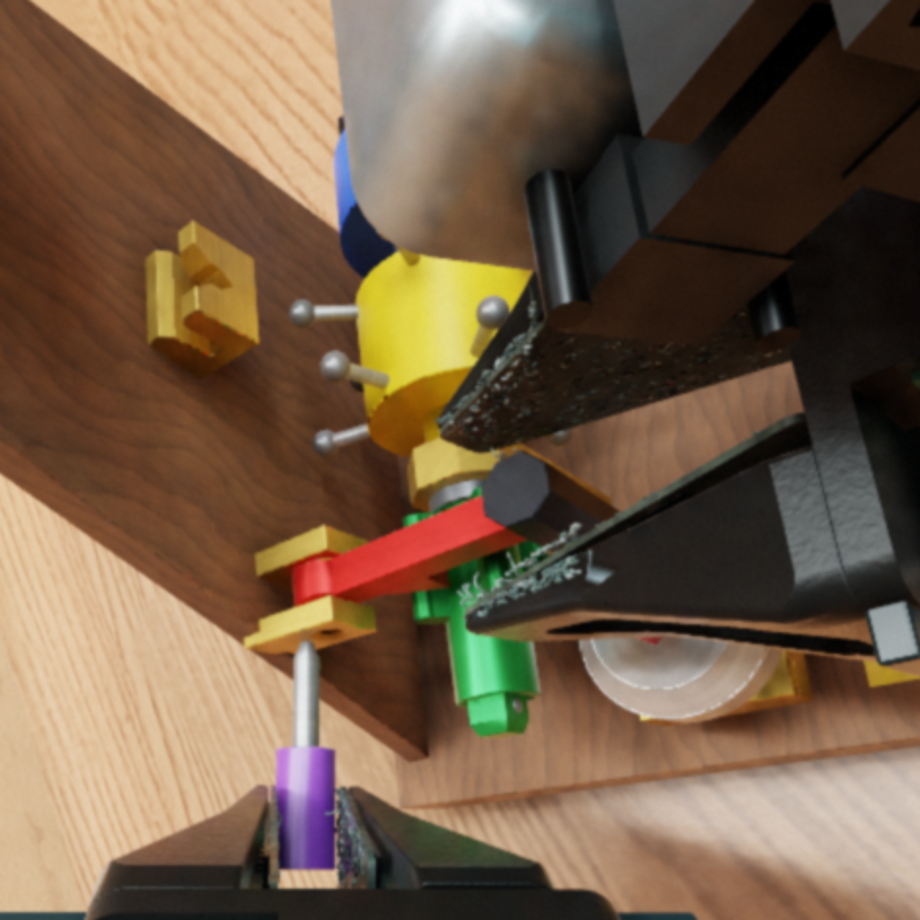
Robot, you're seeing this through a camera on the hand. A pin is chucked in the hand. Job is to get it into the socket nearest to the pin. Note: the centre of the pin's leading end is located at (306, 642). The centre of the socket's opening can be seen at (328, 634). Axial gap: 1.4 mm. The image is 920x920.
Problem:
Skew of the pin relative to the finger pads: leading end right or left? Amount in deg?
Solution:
0.1° right
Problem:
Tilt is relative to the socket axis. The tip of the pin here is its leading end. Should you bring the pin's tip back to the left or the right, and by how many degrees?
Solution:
The left, 5.0°
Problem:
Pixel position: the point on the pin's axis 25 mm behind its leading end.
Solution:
(305, 750)
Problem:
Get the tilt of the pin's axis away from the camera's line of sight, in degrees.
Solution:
75.7
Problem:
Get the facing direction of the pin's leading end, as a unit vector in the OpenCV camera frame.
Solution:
[0.00, -0.97, 0.24]
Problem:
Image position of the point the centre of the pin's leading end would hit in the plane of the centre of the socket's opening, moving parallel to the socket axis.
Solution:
(306, 636)
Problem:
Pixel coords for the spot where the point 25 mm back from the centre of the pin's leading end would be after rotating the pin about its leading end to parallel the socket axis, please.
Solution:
(315, 749)
